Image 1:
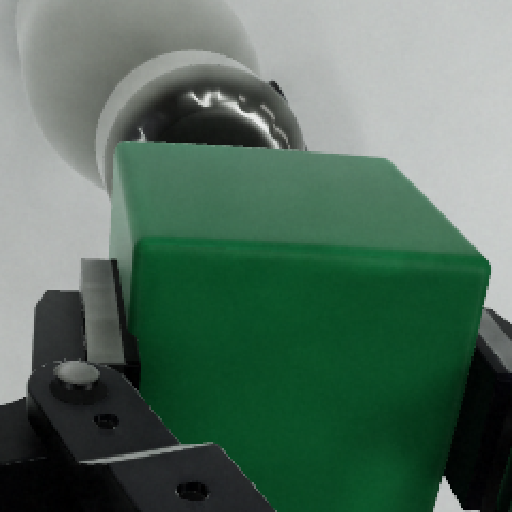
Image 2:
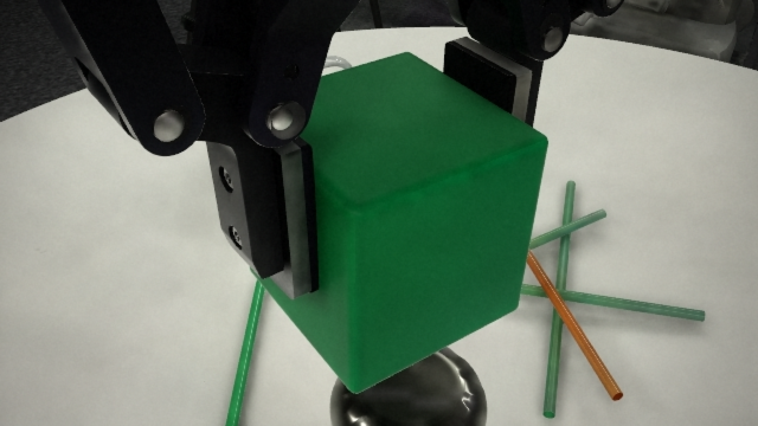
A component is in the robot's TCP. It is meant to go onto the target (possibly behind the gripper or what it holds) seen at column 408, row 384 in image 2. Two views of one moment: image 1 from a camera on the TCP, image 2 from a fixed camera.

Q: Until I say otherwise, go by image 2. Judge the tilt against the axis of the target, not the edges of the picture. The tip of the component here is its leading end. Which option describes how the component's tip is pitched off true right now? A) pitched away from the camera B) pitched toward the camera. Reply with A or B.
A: B
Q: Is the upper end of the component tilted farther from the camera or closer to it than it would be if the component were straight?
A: farther
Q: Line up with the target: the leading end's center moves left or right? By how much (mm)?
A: Right, 7.4 mm
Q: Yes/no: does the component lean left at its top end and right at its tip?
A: no
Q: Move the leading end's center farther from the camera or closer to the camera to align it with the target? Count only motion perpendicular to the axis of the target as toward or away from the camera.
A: Closer
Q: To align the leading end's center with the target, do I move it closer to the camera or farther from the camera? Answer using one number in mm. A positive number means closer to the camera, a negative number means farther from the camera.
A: 8.9
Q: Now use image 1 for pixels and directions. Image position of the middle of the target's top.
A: [215, 176]
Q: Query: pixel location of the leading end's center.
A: [242, 278]
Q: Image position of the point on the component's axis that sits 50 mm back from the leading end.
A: [298, 418]
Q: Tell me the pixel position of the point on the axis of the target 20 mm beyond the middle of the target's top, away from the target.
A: [237, 206]
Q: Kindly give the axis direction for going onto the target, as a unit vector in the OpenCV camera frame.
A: [-0.05, -0.47, 0.88]
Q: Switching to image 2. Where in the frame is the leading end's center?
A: [380, 290]
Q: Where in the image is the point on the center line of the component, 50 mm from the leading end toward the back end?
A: [386, 117]
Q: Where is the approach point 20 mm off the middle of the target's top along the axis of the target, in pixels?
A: [410, 334]
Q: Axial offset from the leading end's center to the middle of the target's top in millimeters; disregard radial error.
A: 26.3 mm
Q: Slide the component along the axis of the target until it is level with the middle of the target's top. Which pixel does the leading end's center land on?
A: [381, 357]
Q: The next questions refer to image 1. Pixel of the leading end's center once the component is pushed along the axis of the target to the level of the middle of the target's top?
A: [214, 231]
